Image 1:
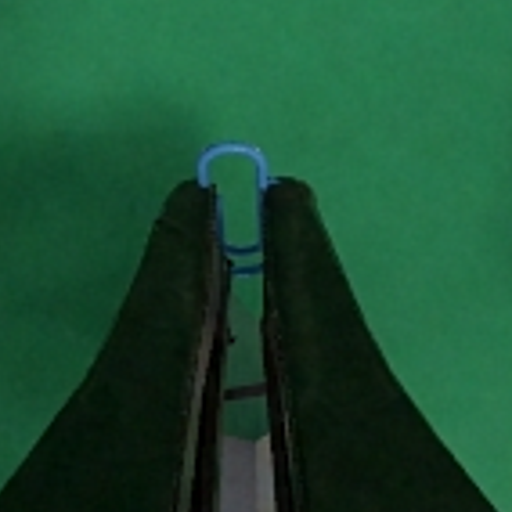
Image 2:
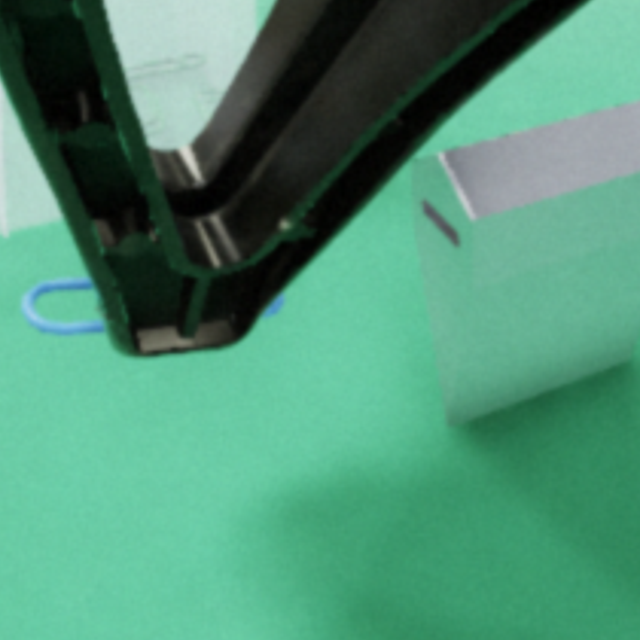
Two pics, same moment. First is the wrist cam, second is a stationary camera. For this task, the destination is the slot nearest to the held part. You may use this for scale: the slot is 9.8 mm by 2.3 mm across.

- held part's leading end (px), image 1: (243, 273)
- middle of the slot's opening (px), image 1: (241, 392)
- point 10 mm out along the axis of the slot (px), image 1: (239, 345)
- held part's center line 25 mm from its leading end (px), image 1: (237, 162)
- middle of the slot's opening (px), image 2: (439, 222)
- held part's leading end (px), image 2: (283, 288)
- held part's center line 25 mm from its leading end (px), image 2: (55, 302)
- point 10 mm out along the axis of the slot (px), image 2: (362, 244)
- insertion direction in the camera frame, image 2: [0.91, -0.22, 0.34]
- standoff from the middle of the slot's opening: 0.0195 m
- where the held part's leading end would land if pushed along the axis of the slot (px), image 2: (435, 243)
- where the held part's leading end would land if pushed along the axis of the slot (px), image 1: (245, 371)

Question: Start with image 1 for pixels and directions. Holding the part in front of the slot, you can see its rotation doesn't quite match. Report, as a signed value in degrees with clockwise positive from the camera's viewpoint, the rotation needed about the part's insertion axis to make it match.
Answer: -12 degrees

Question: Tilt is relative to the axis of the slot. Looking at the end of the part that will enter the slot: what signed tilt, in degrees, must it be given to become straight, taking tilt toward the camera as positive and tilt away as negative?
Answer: 19°

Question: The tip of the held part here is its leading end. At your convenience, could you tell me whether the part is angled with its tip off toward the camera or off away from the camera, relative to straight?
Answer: Away

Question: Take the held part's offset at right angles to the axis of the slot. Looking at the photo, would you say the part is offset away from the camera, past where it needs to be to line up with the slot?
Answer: Yes

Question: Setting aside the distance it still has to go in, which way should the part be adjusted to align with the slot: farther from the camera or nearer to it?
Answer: Nearer

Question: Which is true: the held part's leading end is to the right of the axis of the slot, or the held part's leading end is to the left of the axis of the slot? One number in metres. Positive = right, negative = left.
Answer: 0.0007

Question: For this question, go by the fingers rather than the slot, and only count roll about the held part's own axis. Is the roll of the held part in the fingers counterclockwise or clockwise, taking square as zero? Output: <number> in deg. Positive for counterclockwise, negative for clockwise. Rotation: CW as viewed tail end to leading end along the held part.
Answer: -1
